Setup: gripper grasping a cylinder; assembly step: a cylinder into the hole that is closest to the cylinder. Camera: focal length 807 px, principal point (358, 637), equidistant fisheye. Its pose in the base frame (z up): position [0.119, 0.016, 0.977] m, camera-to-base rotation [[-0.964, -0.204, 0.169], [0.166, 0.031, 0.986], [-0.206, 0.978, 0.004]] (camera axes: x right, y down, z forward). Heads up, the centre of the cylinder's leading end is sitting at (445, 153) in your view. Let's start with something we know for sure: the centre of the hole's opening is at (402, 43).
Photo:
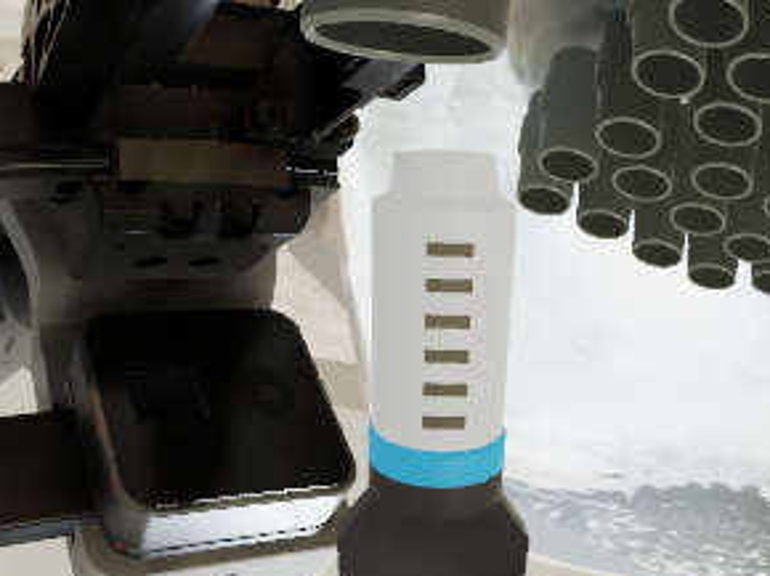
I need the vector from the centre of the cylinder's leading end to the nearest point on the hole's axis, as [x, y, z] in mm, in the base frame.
[6.1, 2.4, -1.4]

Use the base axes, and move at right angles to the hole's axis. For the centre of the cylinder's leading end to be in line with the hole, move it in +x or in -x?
+x

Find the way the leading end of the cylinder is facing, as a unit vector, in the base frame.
[0.06, -0.65, -0.76]

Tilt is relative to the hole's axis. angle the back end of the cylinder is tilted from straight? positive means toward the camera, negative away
-9°

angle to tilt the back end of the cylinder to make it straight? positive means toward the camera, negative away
+9°

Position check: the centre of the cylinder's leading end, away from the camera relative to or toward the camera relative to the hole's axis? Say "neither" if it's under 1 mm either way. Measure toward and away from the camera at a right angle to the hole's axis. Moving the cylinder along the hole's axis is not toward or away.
toward

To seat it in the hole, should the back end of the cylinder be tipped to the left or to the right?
left

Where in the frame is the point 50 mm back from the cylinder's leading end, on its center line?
(431, 571)

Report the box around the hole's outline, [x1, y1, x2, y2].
[311, 21, 493, 62]

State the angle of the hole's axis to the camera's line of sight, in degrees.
78°

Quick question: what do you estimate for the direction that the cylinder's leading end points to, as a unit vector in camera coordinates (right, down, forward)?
[-0.01, -0.78, -0.63]

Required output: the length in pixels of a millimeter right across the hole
9.9

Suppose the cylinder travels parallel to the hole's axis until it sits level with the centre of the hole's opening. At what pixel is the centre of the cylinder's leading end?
(457, 41)
